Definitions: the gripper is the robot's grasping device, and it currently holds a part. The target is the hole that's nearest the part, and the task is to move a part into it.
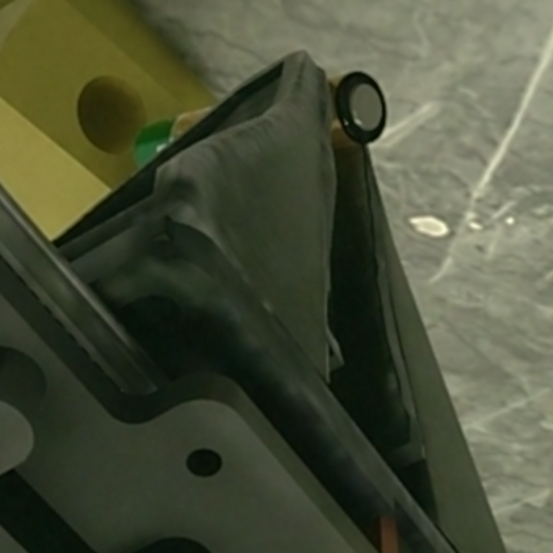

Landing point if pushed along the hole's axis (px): [126, 164]
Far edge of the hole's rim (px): [143, 103]
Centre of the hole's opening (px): [112, 114]
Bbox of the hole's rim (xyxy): [76, 75, 146, 154]

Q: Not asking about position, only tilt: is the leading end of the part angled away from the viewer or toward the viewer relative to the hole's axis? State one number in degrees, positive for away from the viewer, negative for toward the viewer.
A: -7

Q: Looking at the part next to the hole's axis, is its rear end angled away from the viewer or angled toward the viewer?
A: Away
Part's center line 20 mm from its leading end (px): [241, 134]
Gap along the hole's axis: 8 mm
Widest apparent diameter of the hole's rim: 82 px
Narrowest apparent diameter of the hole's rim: 67 px
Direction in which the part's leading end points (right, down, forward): [-0.74, 0.12, 0.66]
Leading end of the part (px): [152, 155]
